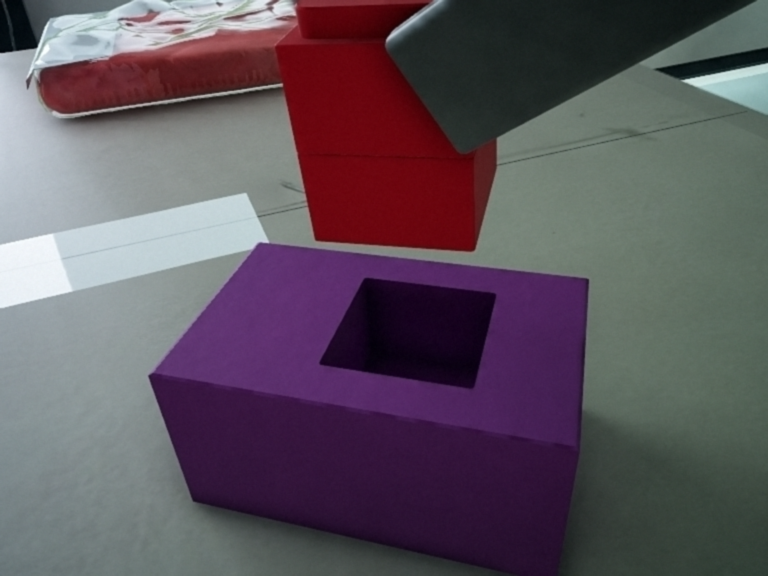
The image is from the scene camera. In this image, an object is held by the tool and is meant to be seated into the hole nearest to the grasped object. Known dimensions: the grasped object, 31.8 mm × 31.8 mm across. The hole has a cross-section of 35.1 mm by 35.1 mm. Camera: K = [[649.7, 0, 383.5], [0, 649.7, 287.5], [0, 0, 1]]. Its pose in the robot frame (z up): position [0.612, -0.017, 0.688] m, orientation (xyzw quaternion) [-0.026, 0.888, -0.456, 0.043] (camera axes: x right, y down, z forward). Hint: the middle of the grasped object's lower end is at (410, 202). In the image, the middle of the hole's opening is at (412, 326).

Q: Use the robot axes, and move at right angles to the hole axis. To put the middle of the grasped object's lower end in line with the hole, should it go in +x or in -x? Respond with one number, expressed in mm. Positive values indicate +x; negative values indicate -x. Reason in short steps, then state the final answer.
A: Move right ≈ -0.4 mm, along [-1.00, -0.07, 0.00]
Move away from the camera ≈ 0.0 mm, along [0.07, -1.00, 0.00]
x: -0.4 × -1.0 + 0.0 × 0.07 = 0.4 mm
=> 0.4

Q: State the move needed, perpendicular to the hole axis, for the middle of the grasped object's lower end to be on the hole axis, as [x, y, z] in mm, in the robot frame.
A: [0.4, 0.0, 0.0]

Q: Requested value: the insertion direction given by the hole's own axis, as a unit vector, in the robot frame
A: [0.00, 0.00, -1.00]

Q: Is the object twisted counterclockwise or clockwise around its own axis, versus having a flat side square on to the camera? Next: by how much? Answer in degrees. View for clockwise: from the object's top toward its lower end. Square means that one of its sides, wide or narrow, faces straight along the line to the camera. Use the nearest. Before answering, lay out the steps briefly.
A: Across its lower end, its midline runs from (338, 199) to (486, 206)
Square to the camera, that would run from (335, 210) to (486, 195)
So it's rolled about 16° clockwise
=> clockwise, 16 degrees

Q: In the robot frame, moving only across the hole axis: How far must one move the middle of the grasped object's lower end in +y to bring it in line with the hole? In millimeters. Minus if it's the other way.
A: 0.0

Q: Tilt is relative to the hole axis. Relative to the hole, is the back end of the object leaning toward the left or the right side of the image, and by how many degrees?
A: Toward the left side, 3 degrees

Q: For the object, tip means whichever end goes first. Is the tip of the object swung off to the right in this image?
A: Yes.

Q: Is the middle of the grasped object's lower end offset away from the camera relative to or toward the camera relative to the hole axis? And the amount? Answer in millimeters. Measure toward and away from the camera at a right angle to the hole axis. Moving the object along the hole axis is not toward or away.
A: 0.0 mm

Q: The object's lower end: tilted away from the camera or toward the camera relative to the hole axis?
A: away

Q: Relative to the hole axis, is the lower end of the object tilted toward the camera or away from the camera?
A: away

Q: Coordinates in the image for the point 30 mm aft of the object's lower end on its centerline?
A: (397, 60)

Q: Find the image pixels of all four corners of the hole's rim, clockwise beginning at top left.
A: (364, 277), (496, 293), (473, 389), (318, 364)

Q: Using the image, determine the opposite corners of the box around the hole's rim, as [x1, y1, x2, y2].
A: [318, 277, 496, 389]

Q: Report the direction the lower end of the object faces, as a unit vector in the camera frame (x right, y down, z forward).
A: [0.10, 0.77, 0.62]

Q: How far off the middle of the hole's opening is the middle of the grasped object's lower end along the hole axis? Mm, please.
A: 33.3 mm

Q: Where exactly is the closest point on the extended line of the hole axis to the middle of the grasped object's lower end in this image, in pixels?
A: (408, 202)

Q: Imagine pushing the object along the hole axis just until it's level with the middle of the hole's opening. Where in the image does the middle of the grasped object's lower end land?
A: (414, 326)
